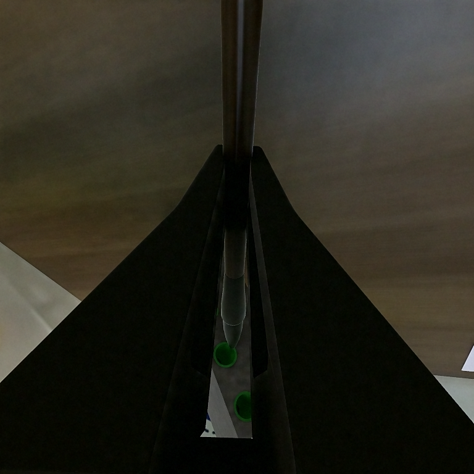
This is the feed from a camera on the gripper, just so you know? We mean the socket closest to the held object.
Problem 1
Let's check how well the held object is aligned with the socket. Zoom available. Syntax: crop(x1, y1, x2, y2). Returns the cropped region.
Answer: crop(170, 290, 270, 390)
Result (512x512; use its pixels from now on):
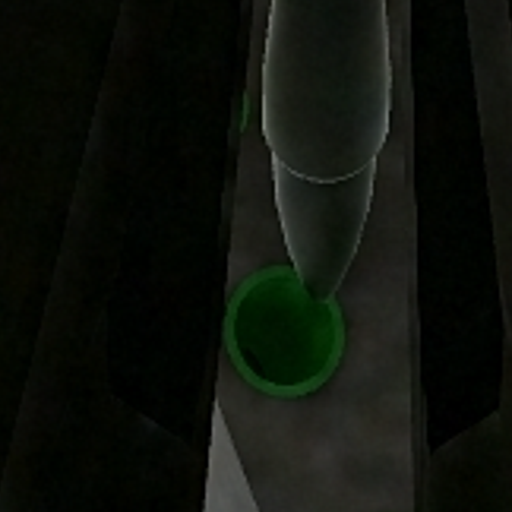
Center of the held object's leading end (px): [320, 298]
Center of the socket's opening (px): [285, 329]
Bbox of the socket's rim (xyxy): [234, 276, 334, 385]
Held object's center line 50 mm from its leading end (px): [326, 61]
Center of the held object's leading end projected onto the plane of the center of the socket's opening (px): [281, 333]
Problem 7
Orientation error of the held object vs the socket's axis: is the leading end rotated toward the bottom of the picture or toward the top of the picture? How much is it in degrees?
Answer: Down, 7.8°
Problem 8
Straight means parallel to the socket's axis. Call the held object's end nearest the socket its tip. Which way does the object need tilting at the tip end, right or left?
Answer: Left
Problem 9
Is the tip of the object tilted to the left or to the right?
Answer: The tip is tilted to the right.
